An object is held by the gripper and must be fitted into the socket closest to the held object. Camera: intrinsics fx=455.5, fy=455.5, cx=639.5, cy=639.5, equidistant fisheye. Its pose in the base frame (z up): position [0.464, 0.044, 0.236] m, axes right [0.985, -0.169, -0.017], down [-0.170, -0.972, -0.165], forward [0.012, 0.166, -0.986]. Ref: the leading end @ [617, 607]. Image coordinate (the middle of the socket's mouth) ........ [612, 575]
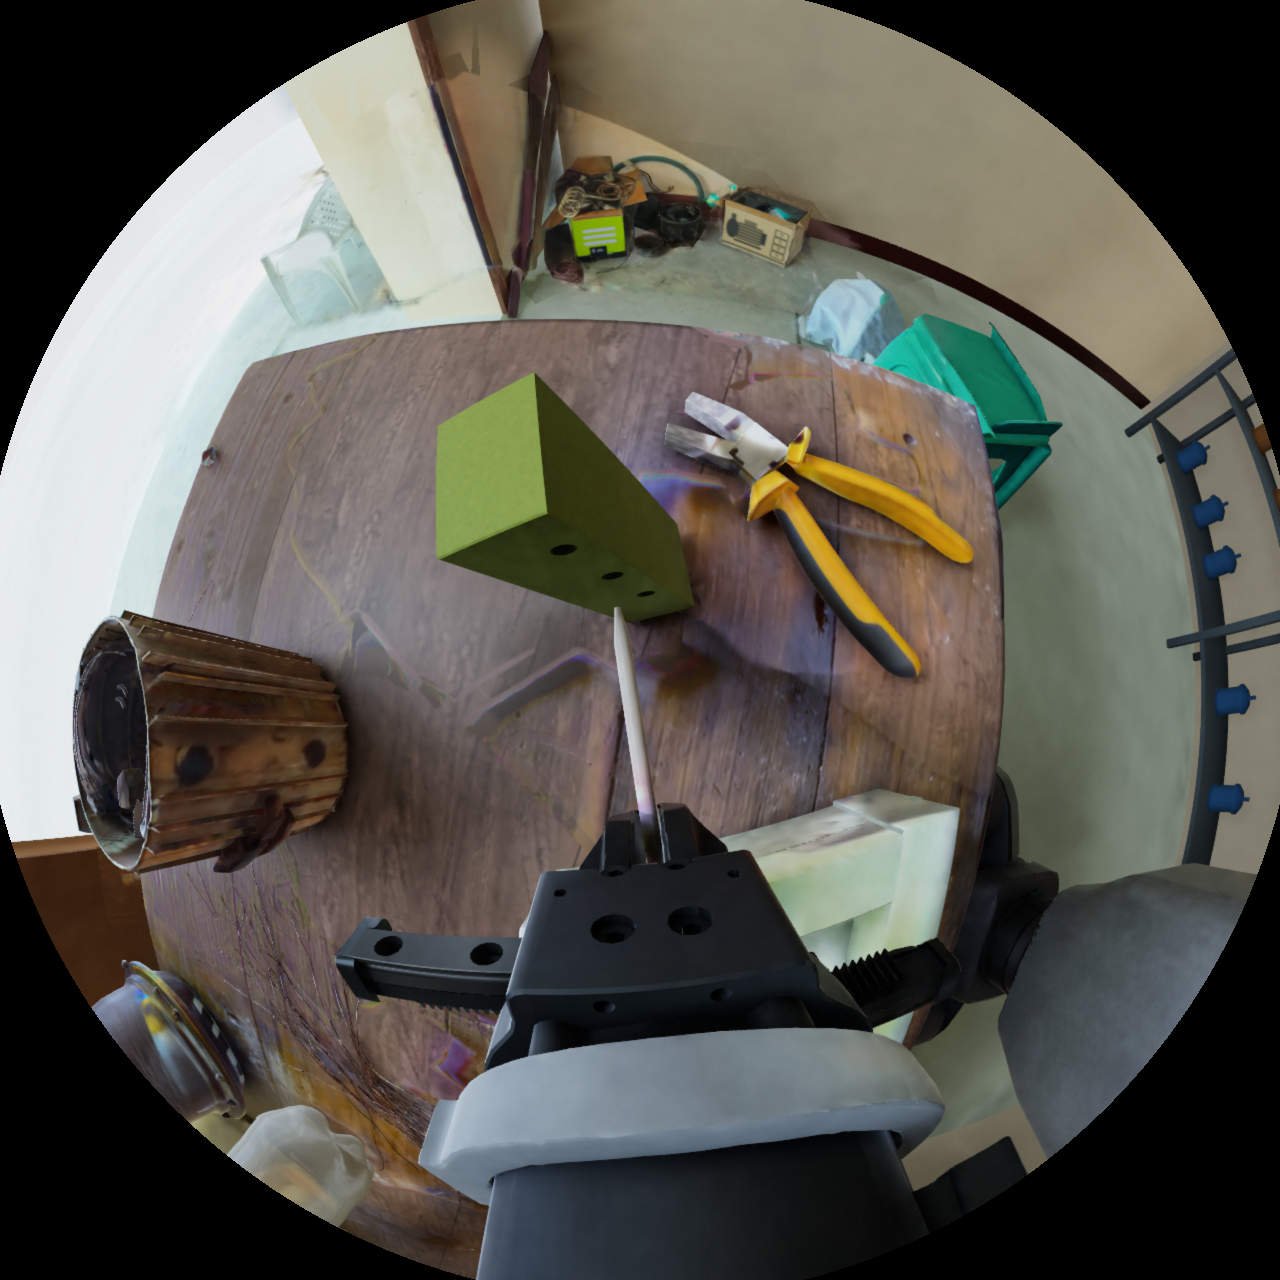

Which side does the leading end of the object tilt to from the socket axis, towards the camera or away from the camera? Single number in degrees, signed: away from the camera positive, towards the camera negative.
4

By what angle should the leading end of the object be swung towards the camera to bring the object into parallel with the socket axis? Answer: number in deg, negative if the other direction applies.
4

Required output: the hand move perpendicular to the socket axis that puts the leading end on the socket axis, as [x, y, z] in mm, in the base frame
[0.1, 0.0, -1.6]

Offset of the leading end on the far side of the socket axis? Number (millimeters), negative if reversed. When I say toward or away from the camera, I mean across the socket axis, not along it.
-2

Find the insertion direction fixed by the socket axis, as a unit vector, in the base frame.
[0.00, 1.00, 0.00]

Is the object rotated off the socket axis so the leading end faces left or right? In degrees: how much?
1° right

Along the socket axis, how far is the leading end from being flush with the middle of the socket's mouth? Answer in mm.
12 mm

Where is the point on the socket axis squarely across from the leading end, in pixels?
[617, 608]

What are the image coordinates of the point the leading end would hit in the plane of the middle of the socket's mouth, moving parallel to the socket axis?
[611, 574]

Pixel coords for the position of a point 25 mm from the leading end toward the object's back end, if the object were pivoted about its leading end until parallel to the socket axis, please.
[629, 680]
